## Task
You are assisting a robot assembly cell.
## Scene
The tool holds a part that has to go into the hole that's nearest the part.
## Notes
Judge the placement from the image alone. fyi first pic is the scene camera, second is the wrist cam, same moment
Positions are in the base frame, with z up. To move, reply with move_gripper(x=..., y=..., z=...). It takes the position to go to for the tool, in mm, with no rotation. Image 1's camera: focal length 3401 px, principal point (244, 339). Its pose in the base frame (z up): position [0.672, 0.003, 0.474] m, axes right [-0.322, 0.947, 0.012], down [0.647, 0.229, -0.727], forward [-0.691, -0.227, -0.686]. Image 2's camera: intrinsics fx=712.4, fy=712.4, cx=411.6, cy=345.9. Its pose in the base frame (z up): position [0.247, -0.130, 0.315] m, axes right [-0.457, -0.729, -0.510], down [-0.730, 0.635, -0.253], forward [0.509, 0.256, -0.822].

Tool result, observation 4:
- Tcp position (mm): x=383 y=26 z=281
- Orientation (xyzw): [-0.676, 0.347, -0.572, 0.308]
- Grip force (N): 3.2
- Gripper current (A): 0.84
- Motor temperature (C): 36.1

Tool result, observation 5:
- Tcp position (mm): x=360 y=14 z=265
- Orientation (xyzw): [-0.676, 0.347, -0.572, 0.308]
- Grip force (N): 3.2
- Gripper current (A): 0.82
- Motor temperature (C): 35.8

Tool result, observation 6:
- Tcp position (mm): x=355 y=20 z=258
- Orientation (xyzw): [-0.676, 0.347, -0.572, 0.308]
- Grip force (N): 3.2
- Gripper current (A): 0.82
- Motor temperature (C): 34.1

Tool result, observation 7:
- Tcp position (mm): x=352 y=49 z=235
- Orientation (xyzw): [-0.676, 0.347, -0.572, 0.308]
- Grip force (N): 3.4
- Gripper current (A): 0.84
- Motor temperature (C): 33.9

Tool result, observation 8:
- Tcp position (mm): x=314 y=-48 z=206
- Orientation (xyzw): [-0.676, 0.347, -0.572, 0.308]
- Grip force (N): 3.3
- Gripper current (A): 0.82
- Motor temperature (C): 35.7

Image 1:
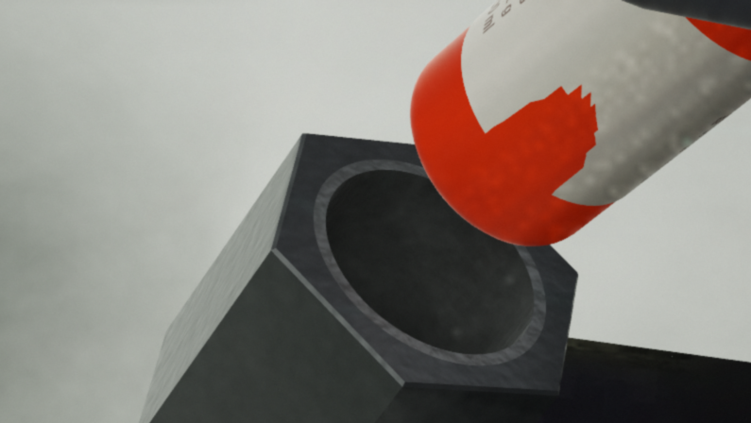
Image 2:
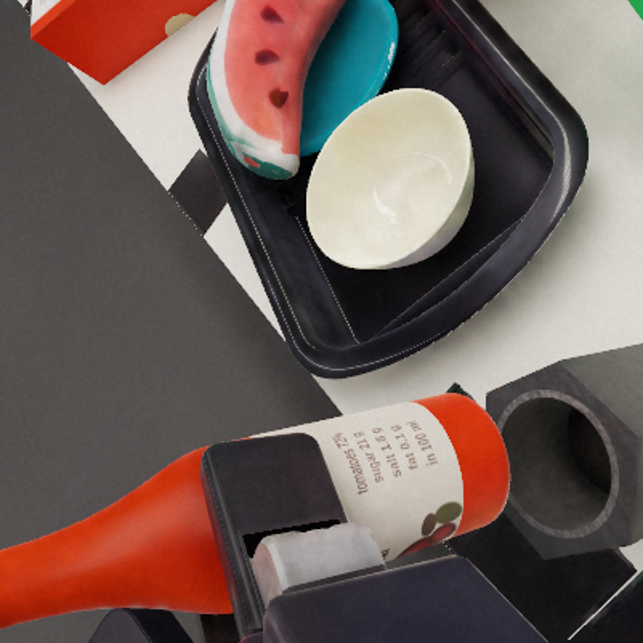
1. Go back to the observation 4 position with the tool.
move_gripper(x=383, y=26, z=281)
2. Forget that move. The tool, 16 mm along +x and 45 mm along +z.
move_gripper(x=330, y=-48, z=251)
